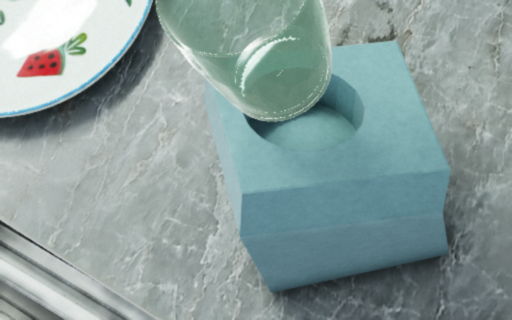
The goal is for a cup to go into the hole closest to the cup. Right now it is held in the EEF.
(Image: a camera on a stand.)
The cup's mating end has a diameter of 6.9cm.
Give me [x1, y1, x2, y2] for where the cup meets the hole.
[160, 0, 430, 270]
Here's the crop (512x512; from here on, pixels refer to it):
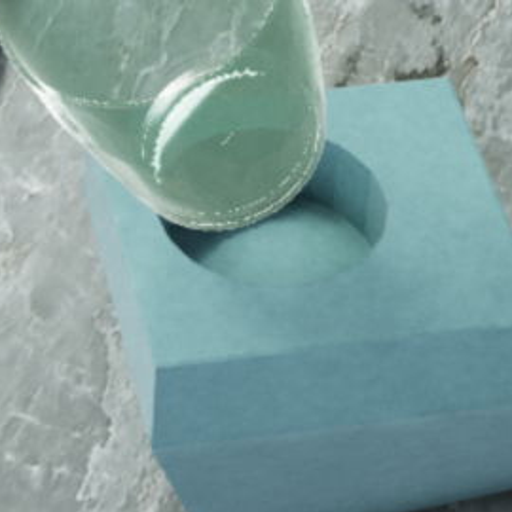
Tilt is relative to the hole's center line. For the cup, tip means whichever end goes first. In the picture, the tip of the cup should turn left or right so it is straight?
left
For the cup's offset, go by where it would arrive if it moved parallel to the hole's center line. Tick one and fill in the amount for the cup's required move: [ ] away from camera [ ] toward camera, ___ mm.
Away from camera, 8.7 mm
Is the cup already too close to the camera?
Yes
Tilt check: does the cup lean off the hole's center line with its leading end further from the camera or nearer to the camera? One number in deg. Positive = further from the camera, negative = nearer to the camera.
20
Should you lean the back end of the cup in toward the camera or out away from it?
away
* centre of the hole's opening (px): (271, 204)
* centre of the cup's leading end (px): (227, 141)
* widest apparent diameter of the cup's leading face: 203 px
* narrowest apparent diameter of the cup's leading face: 169 px
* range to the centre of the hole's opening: 84.9 cm
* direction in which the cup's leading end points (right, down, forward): [0.27, 0.44, 0.86]
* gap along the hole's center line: 31.2 mm
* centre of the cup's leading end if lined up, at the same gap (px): (278, 126)
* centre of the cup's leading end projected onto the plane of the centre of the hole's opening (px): (222, 220)
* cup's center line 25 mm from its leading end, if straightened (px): (232, 76)
